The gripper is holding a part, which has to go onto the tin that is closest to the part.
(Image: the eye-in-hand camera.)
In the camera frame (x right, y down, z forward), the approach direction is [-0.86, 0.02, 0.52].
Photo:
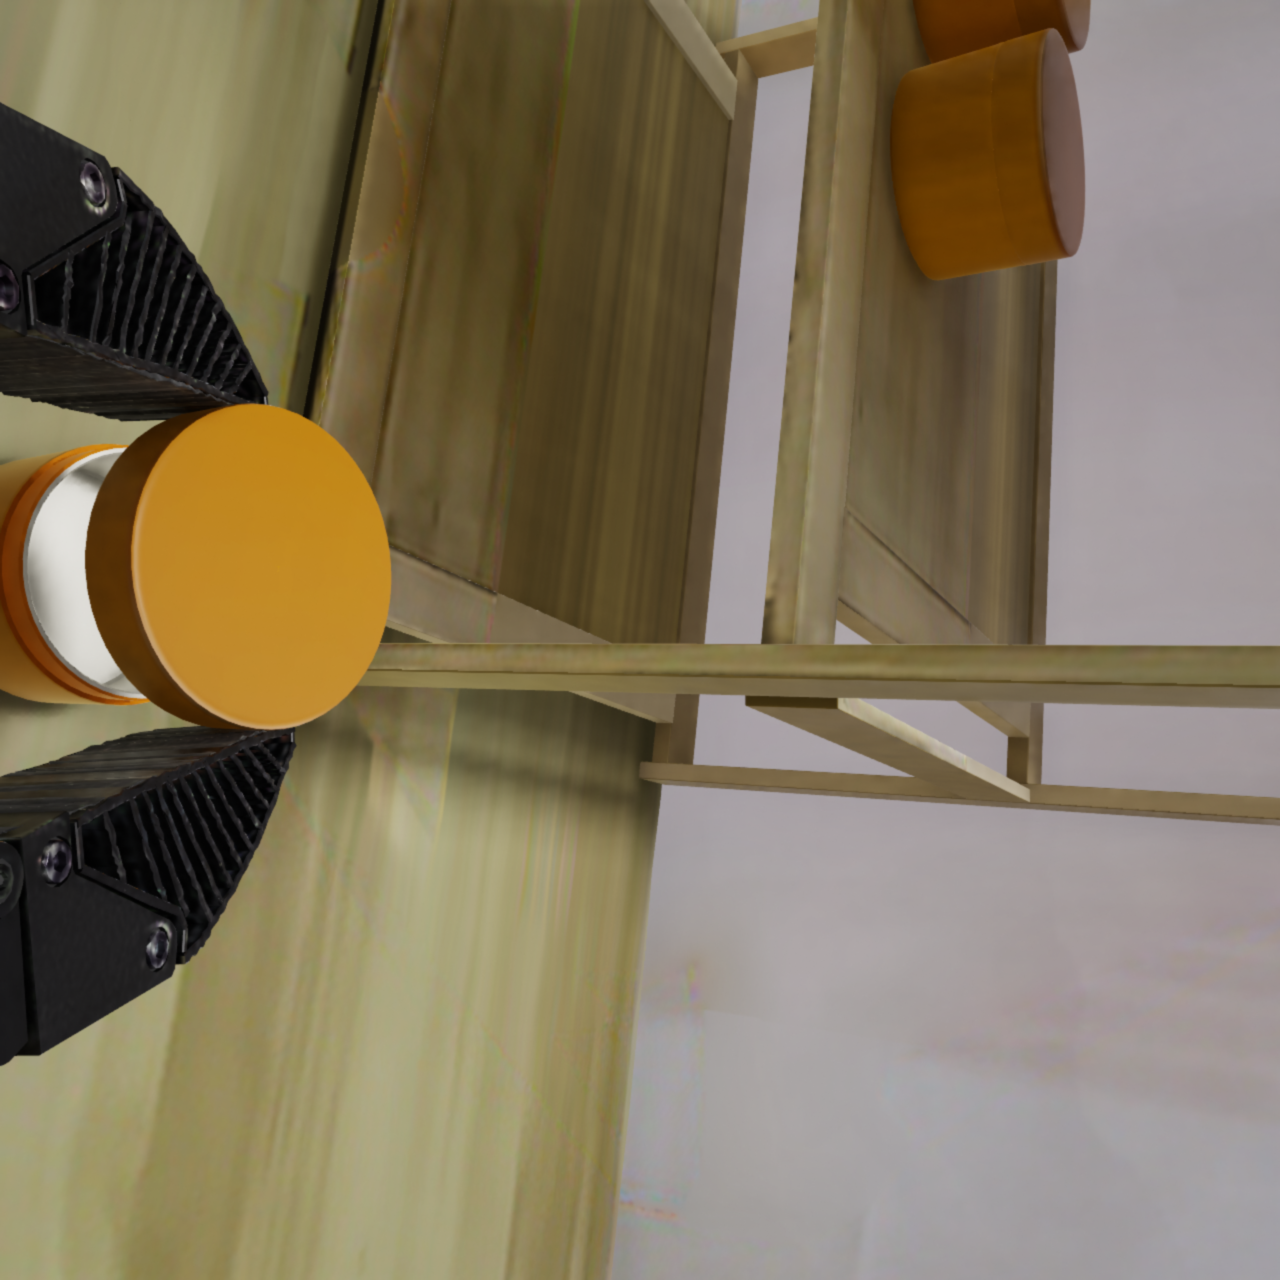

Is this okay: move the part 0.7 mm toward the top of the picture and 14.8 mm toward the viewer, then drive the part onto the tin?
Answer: No. That move goes the wrong way. Shift the part 0.7 mm toward the top of the picture and 14.8 mm away from the viewer. Then push it straight on.
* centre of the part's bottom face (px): (232, 570)
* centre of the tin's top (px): (146, 573)
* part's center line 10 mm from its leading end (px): (274, 568)
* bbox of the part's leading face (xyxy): [85, 411, 348, 728]
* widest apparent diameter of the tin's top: 258 px
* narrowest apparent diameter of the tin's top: 227 px
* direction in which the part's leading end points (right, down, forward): [-0.86, 0.01, 0.52]
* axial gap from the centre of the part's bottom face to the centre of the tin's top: 43.5 mm
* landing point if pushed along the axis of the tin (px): (75, 583)
